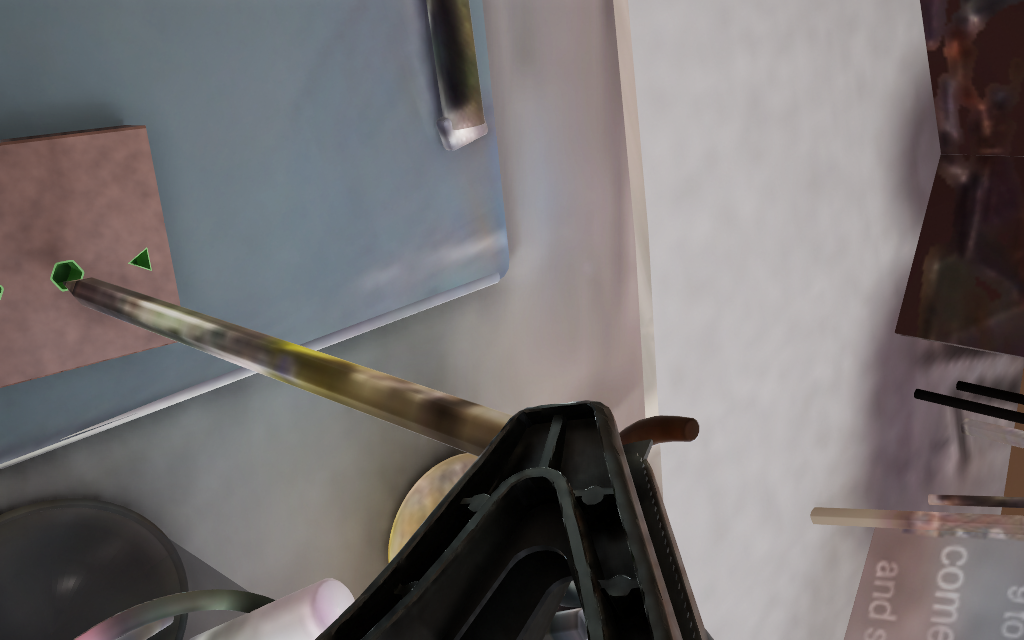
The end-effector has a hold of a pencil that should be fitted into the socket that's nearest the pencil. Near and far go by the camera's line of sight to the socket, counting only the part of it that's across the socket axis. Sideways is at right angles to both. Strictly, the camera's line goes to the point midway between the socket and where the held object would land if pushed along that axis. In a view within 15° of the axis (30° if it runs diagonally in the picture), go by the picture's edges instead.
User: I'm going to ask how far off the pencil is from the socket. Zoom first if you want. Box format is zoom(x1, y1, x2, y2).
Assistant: zoom(10, 220, 110, 320)
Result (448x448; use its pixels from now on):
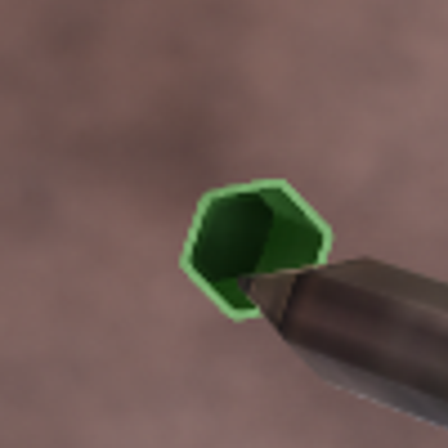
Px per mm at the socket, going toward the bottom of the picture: 17.2
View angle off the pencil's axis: 23°
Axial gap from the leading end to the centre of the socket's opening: 5 mm
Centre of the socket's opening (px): (257, 249)
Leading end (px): (240, 281)
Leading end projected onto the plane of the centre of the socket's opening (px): (216, 269)

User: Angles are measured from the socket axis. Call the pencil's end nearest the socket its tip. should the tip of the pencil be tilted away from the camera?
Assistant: yes

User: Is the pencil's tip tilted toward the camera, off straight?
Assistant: Yes.

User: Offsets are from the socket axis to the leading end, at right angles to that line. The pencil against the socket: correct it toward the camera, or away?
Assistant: away
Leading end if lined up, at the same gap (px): (281, 260)
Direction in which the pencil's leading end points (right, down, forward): [-0.72, -0.17, 0.67]
